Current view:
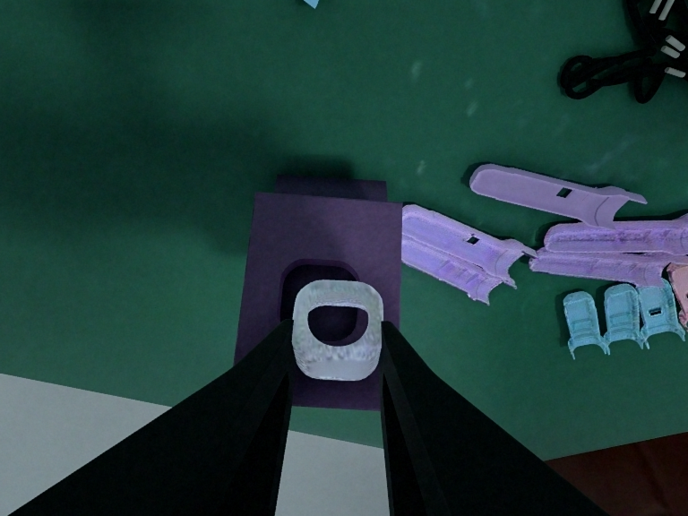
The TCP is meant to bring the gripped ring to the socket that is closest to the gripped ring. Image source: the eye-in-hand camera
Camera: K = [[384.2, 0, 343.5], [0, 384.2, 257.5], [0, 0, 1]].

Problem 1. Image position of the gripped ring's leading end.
(337, 339)
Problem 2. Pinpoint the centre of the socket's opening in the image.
(319, 298)
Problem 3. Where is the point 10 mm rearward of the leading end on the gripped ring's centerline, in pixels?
(338, 325)
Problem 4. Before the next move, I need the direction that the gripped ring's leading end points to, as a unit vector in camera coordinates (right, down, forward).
[-0.02, 0.59, 0.81]
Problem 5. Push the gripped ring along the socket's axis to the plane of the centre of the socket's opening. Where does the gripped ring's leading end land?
(337, 340)
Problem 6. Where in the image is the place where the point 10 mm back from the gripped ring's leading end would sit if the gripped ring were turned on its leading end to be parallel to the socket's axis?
(338, 337)
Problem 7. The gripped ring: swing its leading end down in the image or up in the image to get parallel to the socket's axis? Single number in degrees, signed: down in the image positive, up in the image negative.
-21
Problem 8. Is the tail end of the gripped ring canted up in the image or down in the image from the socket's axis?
up
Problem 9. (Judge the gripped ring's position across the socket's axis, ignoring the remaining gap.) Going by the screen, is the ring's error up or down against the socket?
The error is down on the screen.
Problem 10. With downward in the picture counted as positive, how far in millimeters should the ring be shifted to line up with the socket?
-14.7 mm
